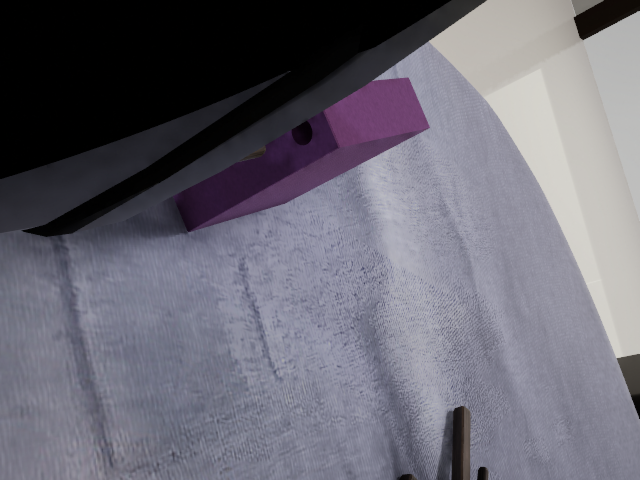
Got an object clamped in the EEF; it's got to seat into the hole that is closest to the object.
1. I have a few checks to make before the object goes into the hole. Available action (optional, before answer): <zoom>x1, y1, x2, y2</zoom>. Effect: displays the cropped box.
<zoom>230, 90, 330, 190</zoom>
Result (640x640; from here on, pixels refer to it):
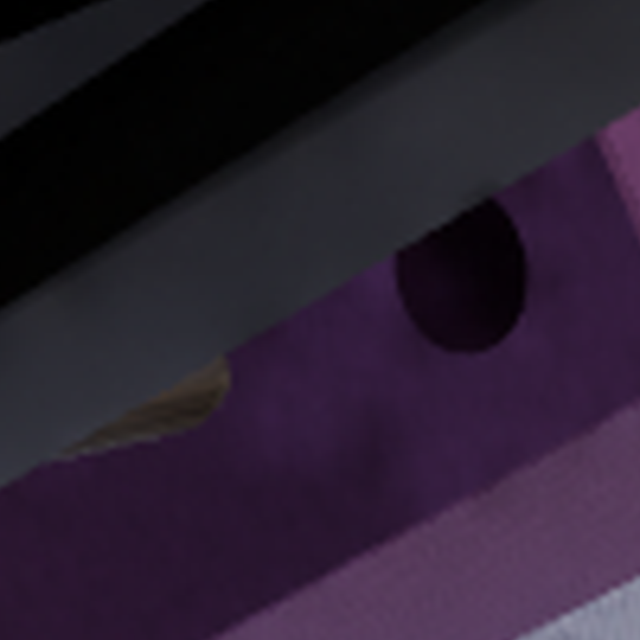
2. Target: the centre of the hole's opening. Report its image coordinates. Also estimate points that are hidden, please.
(459, 269)
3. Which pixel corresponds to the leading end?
(204, 371)
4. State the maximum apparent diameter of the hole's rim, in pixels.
174
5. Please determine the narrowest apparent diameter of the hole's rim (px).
132
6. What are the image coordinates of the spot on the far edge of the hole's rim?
(395, 281)
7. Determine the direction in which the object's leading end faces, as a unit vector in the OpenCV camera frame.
[0.68, -0.25, 0.69]
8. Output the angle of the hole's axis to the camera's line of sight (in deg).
39
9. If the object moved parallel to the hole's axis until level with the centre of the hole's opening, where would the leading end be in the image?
(368, 340)
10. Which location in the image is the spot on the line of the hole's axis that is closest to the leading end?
(296, 297)
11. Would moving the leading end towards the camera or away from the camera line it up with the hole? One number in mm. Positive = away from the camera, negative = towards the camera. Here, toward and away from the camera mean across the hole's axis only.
-6.0
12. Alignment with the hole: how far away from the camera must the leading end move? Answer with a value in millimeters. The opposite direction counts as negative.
-6.0
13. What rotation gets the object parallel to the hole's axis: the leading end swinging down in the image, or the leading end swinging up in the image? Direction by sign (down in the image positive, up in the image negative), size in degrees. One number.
+1
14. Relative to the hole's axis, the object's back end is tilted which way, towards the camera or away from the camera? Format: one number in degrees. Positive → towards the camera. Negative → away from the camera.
-6
